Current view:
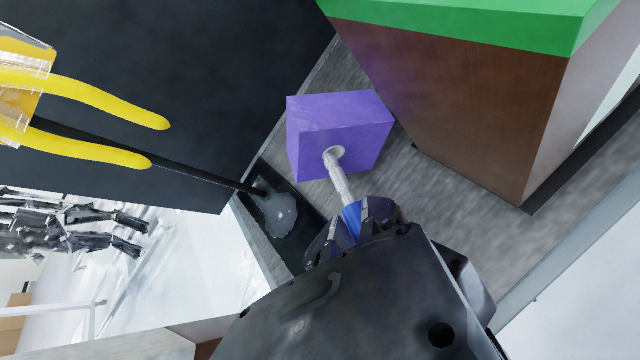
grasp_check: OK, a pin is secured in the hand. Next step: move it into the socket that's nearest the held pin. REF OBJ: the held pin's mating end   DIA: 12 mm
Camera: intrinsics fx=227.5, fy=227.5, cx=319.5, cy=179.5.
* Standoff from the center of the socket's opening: 1 mm
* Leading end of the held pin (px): [327, 155]
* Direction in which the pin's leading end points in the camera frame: [-0.36, -0.80, 0.48]
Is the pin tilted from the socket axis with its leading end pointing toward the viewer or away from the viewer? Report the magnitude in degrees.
Toward, 4 degrees
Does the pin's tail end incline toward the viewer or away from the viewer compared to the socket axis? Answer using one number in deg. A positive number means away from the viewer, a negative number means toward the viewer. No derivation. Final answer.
4
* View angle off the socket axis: 53 degrees
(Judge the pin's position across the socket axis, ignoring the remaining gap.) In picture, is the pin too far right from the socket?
No
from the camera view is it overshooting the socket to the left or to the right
to the left
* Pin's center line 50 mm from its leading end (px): [350, 202]
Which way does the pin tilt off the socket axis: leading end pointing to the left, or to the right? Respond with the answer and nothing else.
Left
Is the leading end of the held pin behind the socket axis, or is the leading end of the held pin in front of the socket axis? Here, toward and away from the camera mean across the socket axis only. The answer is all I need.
In front
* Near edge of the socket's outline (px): [331, 148]
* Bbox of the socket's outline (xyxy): [324, 146, 342, 160]
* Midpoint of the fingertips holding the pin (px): [359, 222]
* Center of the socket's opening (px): [333, 153]
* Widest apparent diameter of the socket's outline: 20 px
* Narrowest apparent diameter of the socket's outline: 12 px
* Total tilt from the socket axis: 5 degrees
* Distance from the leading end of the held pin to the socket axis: 7 mm
